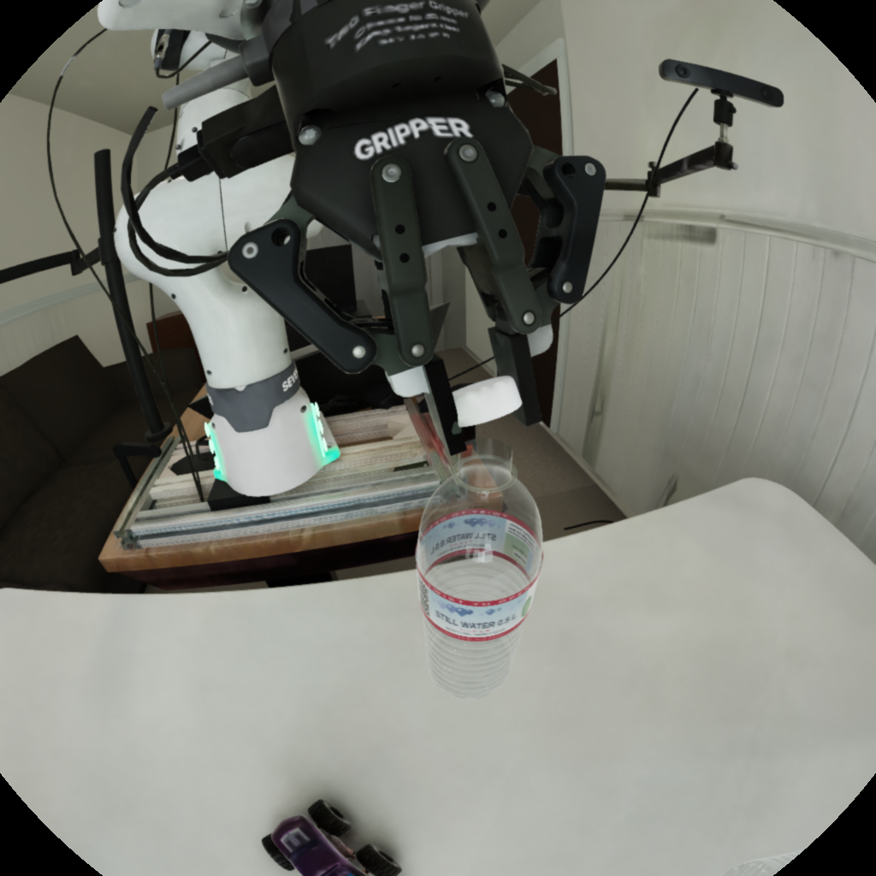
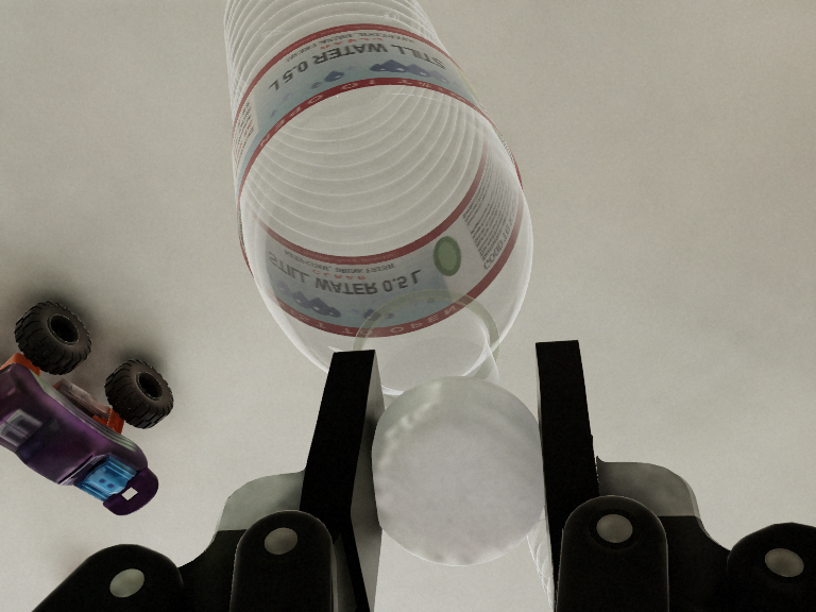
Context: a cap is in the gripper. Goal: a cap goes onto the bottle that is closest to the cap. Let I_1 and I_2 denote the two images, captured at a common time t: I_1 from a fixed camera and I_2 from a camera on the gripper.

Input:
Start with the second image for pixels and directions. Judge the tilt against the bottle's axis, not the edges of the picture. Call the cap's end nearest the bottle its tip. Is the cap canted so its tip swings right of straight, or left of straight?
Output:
Right

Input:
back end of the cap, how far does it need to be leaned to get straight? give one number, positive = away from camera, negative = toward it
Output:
+22°

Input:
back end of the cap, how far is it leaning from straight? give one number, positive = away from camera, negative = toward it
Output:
-22°

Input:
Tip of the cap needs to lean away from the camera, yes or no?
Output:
No
